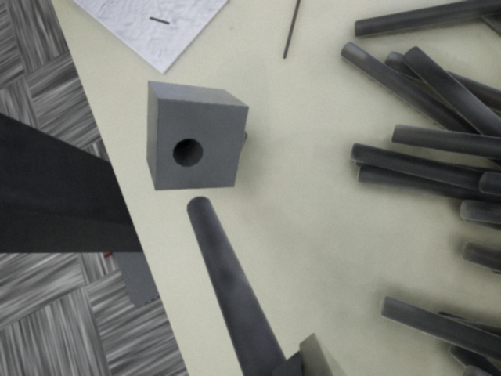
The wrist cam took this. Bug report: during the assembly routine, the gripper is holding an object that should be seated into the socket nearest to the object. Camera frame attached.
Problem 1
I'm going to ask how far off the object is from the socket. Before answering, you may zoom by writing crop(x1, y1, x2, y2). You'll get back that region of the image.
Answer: crop(120, 90, 300, 270)
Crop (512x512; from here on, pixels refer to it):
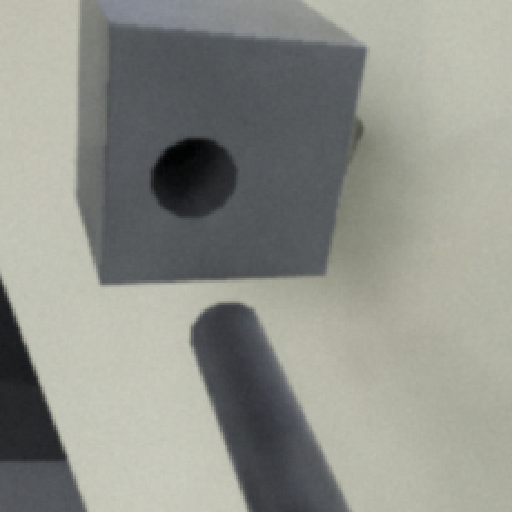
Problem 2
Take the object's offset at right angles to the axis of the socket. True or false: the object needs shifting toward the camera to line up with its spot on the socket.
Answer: True
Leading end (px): (223, 326)
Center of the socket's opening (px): (195, 179)
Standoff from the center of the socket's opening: 12.0 mm
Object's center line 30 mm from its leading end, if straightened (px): (284, 454)
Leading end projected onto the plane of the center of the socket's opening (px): (205, 288)
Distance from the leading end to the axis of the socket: 20.0 mm
